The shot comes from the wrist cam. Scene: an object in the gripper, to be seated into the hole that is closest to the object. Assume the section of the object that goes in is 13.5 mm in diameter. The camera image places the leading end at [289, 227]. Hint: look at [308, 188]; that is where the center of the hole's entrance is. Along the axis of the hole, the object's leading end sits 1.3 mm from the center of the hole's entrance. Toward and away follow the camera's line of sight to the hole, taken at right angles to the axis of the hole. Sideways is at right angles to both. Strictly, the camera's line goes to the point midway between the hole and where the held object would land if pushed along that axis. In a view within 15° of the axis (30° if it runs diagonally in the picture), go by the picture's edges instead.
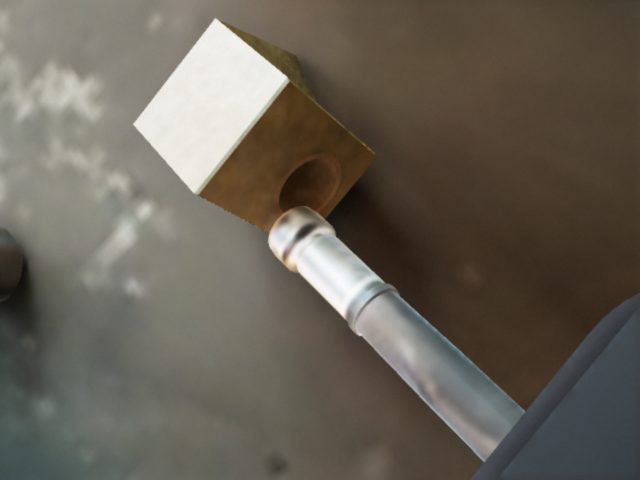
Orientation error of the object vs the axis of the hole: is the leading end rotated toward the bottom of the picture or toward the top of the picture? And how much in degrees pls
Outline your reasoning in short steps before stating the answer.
Leading end at [289, 227]
50 mm back along its center line: [439, 373]
If it were straight, that would be at [436, 378]
The difference has a component of 6.2 px toward the top of the picture
At about 5.29 px/mm, that's 6.2 / 5.29 = 1.2 mm
Its tail end leans asin(1.2 / 50) = 1° that way, so its leading end points toward the bottom of the picture
Answer: 1° down

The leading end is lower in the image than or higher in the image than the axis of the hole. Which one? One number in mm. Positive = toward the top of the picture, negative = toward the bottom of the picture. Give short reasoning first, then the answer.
Leading end at [289, 227], hole at [308, 188]
Gap along the axis ≈ 1.3 mm
Pushed straight in, it lands at [286, 224]
Its miss has a component of 40.6 px toward the bottom of the picture
Scale that way ≈ 4.4 px/mm
Offset = 40.6 / 4.4 = 9.2 mm
Answer: -9.2

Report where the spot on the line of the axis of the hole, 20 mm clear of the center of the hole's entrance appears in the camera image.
[362, 240]

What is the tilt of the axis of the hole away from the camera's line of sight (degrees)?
52

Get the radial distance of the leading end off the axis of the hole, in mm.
9.8
